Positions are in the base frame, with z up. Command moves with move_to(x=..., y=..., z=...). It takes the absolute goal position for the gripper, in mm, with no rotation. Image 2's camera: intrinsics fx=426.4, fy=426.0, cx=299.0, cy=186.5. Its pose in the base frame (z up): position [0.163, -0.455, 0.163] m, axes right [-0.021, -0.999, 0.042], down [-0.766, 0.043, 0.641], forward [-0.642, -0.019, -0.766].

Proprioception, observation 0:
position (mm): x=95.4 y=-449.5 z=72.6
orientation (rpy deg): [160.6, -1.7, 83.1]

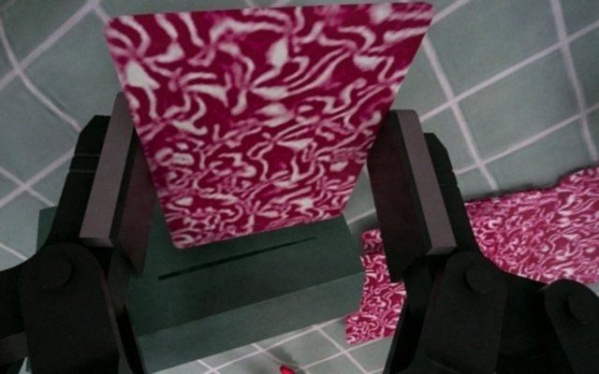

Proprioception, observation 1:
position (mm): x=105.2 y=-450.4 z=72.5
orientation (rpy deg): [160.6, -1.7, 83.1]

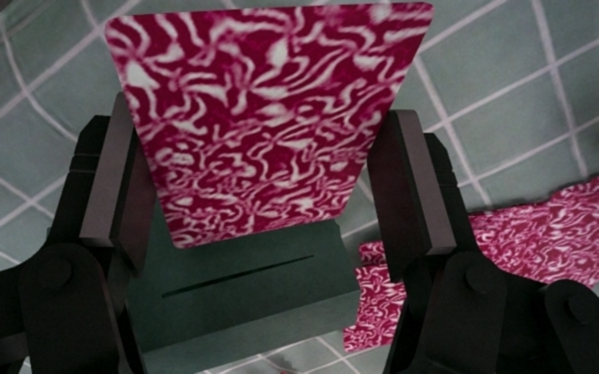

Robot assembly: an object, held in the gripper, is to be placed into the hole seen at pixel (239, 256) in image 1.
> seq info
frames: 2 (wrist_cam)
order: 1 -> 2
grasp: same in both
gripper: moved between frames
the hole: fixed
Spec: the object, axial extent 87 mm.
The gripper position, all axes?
x=105.2 y=-450.4 z=72.5
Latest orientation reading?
[160.6, -1.7, 83.1]
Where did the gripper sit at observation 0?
x=95.4 y=-449.5 z=72.6
